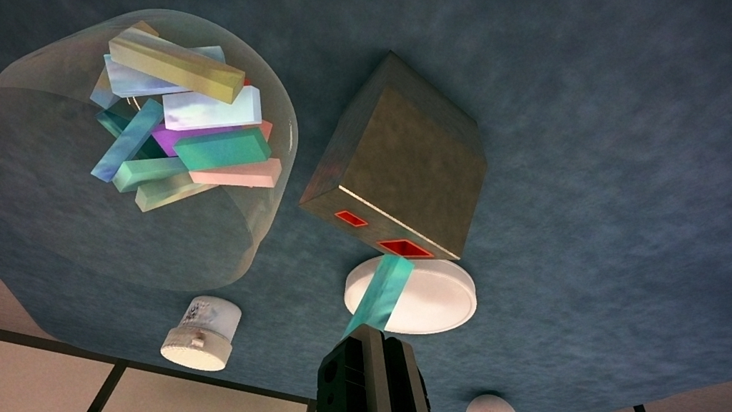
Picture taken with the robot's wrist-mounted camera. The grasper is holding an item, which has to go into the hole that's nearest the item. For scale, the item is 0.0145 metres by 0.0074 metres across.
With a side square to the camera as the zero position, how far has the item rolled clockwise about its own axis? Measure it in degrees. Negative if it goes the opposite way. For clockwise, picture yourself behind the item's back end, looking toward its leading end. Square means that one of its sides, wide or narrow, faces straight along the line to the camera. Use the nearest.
28
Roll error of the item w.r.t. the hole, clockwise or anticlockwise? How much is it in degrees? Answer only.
Anticlockwise, 3°
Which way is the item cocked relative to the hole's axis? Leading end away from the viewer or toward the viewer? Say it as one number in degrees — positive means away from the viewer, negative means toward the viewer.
-3
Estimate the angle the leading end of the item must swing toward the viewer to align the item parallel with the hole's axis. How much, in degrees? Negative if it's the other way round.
-3
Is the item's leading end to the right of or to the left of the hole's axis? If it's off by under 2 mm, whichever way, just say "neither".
neither
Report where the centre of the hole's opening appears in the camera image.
[403, 248]
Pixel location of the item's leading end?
[399, 258]
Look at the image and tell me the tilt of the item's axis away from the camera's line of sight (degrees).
79°
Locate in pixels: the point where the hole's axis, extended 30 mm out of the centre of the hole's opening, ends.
[377, 322]
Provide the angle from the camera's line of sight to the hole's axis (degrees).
75°
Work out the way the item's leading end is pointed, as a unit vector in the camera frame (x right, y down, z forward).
[0.46, -0.84, 0.28]
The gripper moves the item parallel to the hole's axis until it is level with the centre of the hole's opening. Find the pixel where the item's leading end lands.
[402, 250]
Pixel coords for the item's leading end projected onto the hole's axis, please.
[400, 257]
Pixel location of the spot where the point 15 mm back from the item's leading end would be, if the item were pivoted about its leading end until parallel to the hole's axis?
[386, 294]
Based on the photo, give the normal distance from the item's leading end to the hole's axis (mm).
2.8 mm
